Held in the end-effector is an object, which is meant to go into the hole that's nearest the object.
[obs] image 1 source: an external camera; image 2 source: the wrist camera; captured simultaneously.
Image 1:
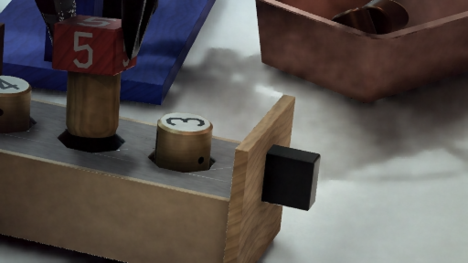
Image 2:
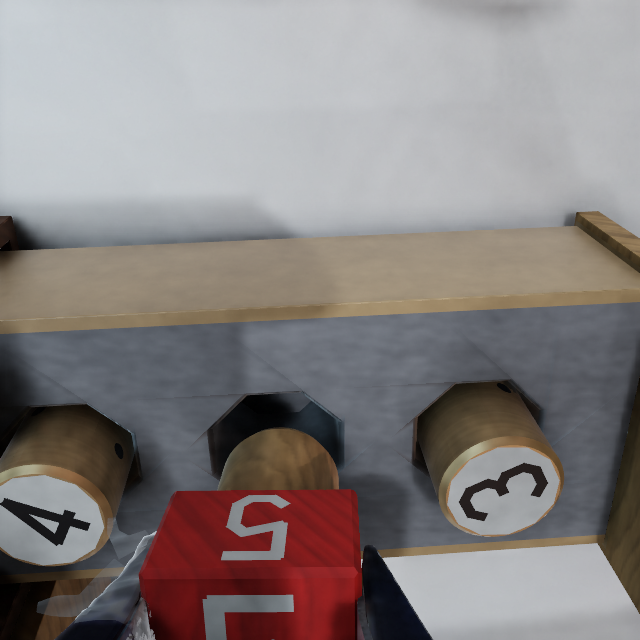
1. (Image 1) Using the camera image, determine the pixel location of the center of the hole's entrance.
(91, 139)
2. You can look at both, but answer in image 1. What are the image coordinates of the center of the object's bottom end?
(91, 132)
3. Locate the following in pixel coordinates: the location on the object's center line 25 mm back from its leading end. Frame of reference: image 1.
(94, 78)
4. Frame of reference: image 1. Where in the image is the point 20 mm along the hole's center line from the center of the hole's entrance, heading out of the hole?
(94, 99)
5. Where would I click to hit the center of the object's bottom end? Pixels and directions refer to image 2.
(282, 471)
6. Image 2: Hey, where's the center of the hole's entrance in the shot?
(277, 449)
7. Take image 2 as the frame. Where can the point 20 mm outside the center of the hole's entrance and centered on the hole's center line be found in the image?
(278, 514)
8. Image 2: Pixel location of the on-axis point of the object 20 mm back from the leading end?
(273, 528)
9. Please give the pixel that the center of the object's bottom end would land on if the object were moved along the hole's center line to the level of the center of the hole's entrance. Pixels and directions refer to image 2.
(281, 458)
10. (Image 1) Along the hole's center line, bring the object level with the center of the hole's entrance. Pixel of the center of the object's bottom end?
(91, 141)
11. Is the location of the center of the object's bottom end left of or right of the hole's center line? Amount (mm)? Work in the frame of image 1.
0.1 mm left
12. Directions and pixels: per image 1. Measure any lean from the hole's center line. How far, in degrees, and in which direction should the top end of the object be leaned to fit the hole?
2° to the right
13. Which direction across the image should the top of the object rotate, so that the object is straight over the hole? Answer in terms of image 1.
Right
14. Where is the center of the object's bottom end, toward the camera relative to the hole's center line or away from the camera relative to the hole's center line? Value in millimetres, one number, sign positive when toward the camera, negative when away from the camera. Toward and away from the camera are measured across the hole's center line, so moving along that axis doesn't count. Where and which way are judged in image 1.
2.6
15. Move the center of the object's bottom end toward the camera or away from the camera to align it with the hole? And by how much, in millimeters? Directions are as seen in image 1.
2.6 mm away
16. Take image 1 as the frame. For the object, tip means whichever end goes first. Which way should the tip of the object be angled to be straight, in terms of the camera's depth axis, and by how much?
Away from the camera, 10°
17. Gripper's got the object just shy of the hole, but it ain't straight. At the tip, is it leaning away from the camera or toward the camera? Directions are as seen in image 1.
Toward
